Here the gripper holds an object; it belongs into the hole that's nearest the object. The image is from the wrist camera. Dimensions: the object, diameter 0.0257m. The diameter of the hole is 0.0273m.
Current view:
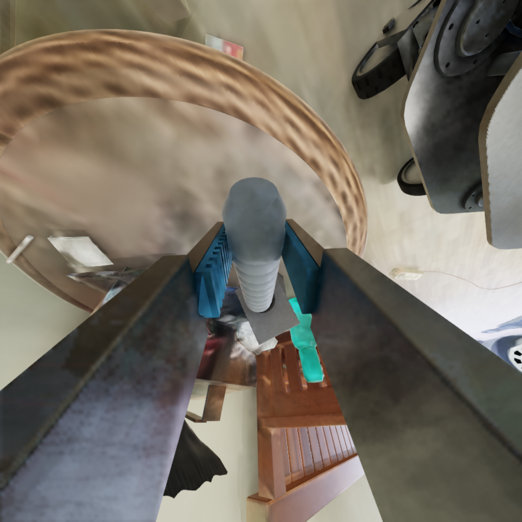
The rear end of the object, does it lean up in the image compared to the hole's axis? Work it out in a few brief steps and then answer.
Leading end at [258, 299]
50 mm back along its center line: [257, 277]
If it were straight, that would be at [256, 299]
The difference has a component of 22.0 px up in the image
At about 1.49 px/mm, that's 22.0 / 1.49 = 14.8 mm
Its rear end leans asin(14.8 / 50) = 17° that way, so its leading end points down in the image
Answer: Yes
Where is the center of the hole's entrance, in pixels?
[261, 298]
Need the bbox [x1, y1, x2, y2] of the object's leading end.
[245, 286, 271, 312]
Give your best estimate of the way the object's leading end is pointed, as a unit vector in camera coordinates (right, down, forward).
[0.00, 0.50, 0.87]
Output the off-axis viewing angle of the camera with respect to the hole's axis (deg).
1
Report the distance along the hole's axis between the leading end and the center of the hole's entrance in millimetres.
Can't tell exactly from nearly end-on: roughly 0 to 18 mm. A look from the side would settle it.
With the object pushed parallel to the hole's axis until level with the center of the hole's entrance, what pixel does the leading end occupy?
[258, 298]
